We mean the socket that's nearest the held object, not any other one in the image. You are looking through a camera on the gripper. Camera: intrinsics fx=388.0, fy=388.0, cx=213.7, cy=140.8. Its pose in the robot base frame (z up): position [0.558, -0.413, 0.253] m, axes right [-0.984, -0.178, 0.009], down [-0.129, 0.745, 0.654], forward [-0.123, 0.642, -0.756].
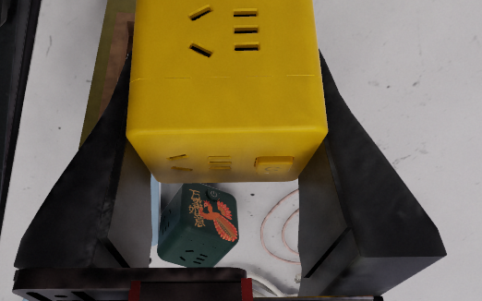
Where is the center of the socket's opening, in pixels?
(181, 71)
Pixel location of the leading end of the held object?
(225, 120)
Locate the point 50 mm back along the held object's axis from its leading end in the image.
(224, 60)
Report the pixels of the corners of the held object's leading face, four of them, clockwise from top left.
(165, 66), (283, 63), (293, 182), (160, 184)
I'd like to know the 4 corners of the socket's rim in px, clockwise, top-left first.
(126, 21), (241, 30), (242, 127), (111, 119)
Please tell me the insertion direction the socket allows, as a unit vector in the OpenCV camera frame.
[-0.09, 0.44, 0.89]
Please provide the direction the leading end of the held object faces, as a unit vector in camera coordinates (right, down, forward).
[0.03, 0.35, 0.94]
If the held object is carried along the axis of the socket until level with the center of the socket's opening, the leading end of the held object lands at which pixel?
(222, 131)
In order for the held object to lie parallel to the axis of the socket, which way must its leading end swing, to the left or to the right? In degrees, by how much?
left, 7°
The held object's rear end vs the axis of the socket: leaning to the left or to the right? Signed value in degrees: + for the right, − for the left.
-7
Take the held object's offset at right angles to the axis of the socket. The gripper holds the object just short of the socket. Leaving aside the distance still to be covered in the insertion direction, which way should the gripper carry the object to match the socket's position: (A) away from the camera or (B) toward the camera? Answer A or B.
A
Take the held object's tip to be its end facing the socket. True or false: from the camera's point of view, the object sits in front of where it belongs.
True
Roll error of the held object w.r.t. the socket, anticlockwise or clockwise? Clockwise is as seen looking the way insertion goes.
anticlockwise
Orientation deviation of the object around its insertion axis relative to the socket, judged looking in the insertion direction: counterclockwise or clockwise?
counterclockwise
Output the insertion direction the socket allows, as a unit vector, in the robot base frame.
[-0.07, 0.92, -0.39]
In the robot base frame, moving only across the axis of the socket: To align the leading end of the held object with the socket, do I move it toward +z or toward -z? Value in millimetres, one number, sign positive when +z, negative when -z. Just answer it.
-30
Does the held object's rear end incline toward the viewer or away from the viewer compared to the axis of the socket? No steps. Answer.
toward
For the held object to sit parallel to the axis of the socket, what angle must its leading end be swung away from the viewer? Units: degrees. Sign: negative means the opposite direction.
-6
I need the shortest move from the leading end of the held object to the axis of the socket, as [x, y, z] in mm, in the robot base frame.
[23.1, -11.1, -30.3]
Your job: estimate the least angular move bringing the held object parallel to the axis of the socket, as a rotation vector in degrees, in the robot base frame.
[6, -2, -7]
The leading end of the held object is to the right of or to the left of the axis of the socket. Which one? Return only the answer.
right
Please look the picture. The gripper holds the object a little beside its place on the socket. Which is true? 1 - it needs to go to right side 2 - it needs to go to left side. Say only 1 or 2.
2
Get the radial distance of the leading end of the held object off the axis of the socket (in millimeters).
40 mm
